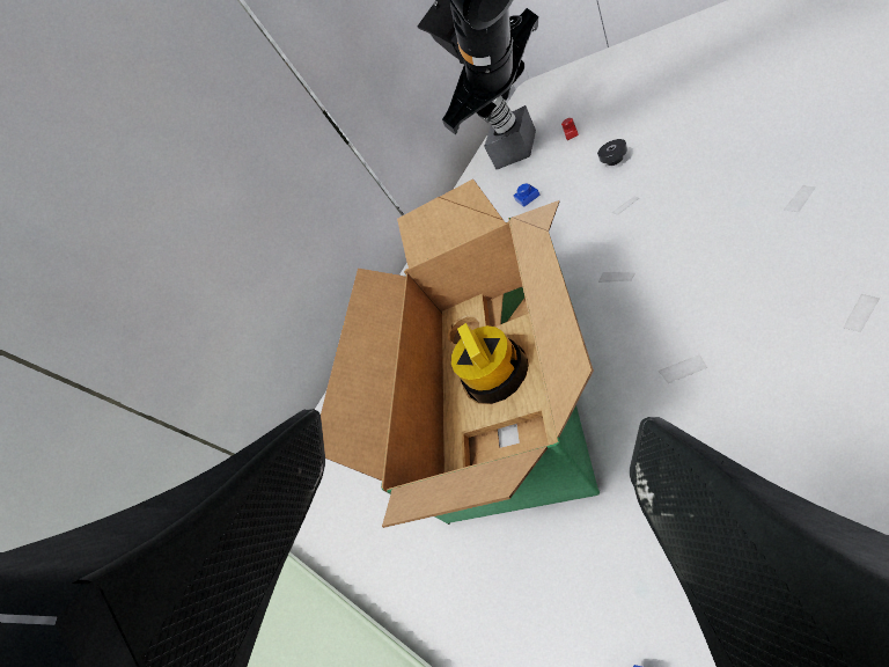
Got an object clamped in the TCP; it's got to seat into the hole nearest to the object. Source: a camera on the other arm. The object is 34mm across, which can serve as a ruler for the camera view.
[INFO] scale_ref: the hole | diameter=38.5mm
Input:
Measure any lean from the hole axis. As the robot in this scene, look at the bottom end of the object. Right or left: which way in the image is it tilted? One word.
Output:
right
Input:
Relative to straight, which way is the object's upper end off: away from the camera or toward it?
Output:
Its upper end is off toward the camera.
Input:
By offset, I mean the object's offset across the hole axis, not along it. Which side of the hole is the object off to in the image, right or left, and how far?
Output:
Right, 3.3 mm
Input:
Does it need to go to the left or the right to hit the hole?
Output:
left
